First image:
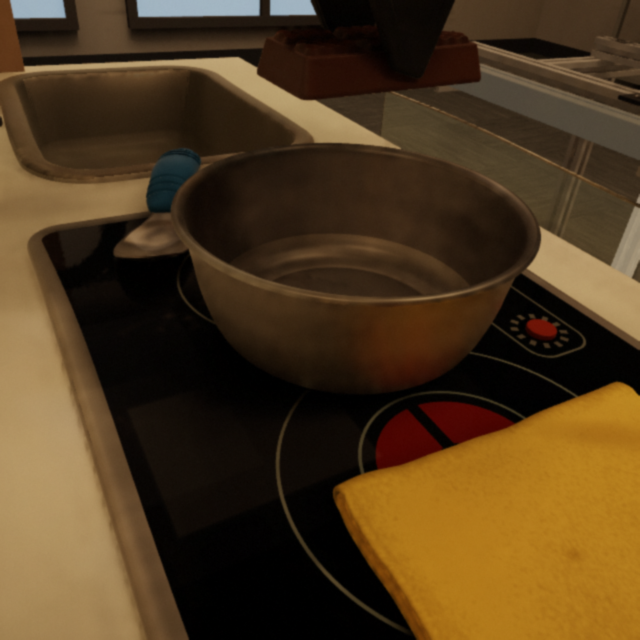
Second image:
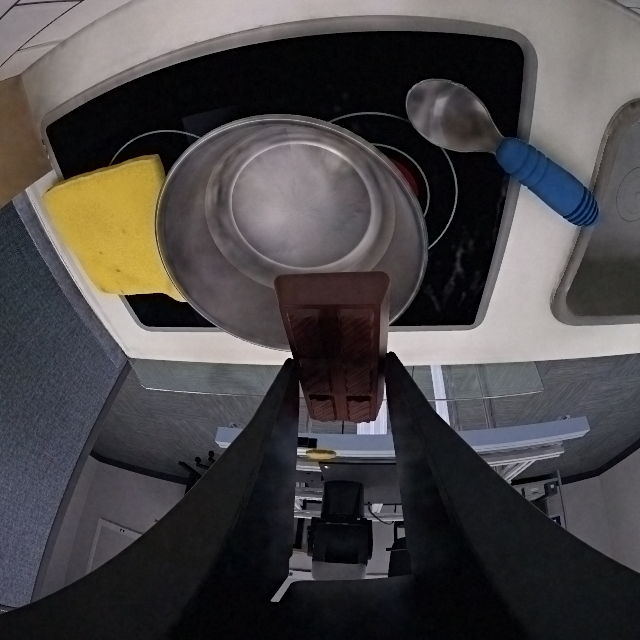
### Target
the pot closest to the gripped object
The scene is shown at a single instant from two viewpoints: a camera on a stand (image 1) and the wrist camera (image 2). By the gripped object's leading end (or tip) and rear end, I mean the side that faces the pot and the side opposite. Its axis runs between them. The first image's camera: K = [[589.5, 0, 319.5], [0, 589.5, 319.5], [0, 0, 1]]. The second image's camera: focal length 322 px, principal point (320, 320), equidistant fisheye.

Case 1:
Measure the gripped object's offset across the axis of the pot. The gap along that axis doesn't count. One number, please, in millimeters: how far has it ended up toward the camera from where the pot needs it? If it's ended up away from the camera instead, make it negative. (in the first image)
-28 mm
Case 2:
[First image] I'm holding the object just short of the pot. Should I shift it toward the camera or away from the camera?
I should shift it toward the camera.
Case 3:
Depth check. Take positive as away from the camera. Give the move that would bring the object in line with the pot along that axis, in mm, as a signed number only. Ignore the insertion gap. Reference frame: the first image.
-28
